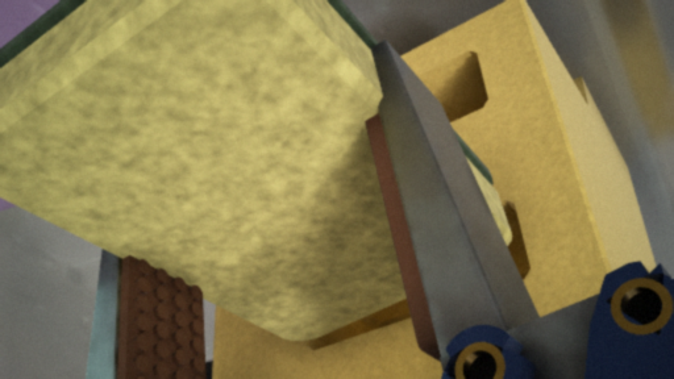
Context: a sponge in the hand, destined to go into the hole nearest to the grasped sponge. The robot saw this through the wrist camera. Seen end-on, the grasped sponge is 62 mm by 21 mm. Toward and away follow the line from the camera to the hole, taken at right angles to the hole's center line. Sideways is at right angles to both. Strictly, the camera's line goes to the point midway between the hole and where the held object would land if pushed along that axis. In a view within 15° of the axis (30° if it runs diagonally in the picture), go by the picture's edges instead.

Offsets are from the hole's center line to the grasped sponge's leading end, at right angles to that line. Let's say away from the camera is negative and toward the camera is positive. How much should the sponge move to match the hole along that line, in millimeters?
-2.1 mm

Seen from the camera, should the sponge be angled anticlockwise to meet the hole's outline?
No

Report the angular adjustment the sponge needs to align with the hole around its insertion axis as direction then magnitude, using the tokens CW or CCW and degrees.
CW 5.1

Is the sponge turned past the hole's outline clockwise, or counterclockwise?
counterclockwise
